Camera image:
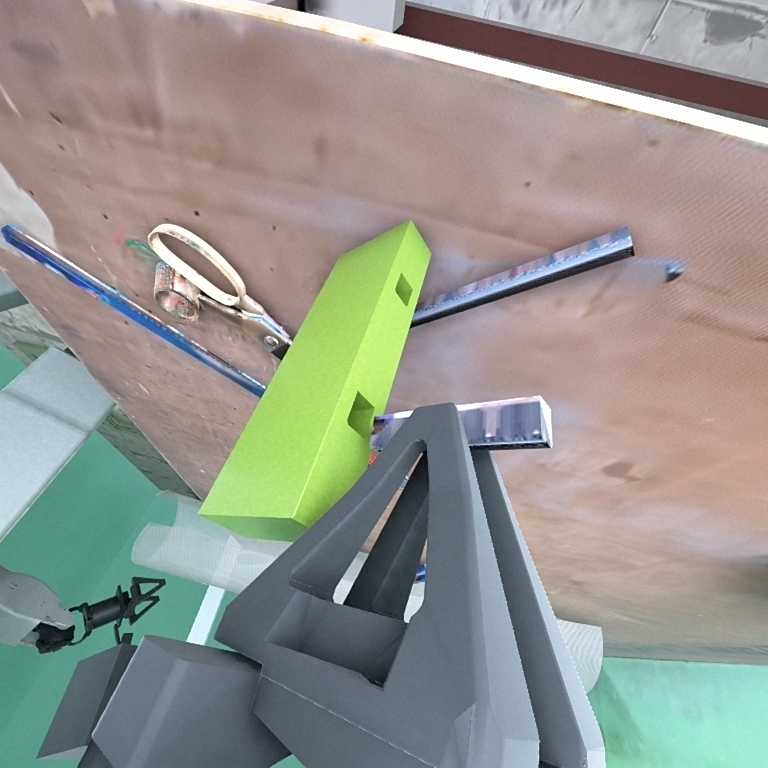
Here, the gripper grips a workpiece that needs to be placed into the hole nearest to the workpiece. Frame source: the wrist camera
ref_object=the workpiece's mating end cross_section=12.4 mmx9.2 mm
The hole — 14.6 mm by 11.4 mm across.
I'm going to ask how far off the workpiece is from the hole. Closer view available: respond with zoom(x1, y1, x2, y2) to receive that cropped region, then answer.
zoom(290, 330, 520, 560)
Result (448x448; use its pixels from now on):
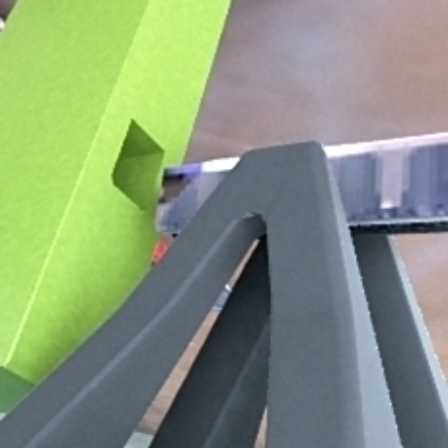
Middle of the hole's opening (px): (138, 165)
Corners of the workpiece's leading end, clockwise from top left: (164, 167), (193, 185), (184, 244), (153, 228)
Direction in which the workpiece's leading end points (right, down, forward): [-0.78, 0.17, 0.60]
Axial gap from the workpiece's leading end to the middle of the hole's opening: 8 mm
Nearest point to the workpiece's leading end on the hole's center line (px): (169, 159)
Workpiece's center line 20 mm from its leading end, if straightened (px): (268, 194)
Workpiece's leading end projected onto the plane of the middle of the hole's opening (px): (143, 210)
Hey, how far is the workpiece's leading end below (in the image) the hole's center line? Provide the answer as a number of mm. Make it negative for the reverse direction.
+9
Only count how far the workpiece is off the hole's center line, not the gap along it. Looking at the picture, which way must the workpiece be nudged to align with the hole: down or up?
Up
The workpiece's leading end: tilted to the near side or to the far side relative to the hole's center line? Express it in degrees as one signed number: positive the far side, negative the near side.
+1
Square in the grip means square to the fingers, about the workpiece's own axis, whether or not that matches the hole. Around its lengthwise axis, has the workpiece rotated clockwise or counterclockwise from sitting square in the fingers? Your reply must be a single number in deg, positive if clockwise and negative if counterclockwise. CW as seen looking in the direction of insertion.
-10
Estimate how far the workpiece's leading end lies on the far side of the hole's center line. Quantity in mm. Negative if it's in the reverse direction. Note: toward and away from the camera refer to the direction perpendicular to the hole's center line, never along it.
-1
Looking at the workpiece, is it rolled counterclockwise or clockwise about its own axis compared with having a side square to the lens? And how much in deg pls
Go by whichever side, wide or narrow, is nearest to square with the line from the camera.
24° clockwise
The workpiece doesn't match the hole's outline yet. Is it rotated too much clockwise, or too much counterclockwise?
It's rotated too much counterclockwise.
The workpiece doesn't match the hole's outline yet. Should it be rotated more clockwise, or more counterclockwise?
It should be rotated more clockwise.
